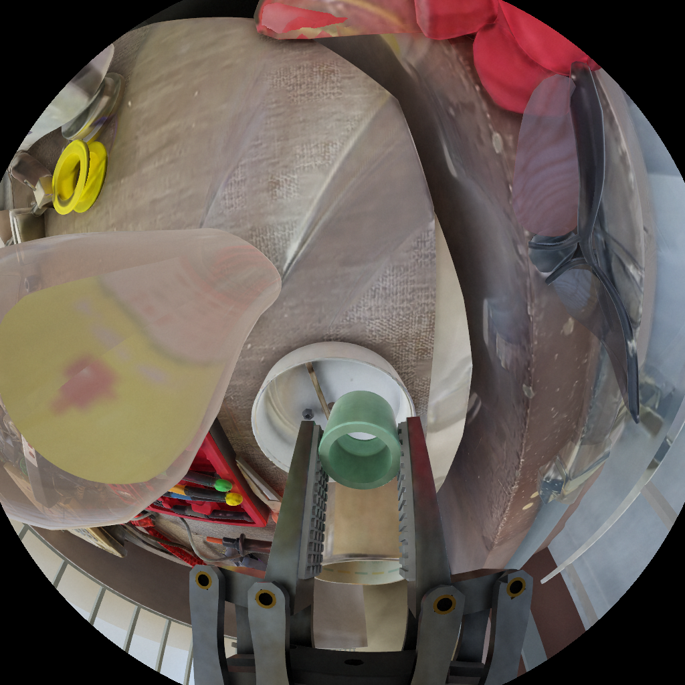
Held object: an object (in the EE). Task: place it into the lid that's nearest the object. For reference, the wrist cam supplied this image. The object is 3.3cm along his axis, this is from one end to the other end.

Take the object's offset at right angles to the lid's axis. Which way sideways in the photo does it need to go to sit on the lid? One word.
left

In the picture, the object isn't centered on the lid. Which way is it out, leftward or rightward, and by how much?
Rightward, 15.0 mm

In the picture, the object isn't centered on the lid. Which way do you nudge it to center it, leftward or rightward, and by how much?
Leftward, 15.0 mm

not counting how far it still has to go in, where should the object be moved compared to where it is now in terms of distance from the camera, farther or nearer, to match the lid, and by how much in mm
farther, 25.0 mm

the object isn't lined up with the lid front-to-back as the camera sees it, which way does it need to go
back, away from the camera

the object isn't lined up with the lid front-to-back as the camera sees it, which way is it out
forward, toward the camera

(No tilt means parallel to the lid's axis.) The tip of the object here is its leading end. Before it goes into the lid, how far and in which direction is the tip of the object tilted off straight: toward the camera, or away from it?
14° away from the camera

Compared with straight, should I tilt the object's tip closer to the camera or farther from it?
Closer to the camera.

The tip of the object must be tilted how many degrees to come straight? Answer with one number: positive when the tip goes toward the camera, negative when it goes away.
+14°

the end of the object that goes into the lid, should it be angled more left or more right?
left

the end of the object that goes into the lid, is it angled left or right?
right

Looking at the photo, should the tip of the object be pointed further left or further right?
It should be pointed further left.
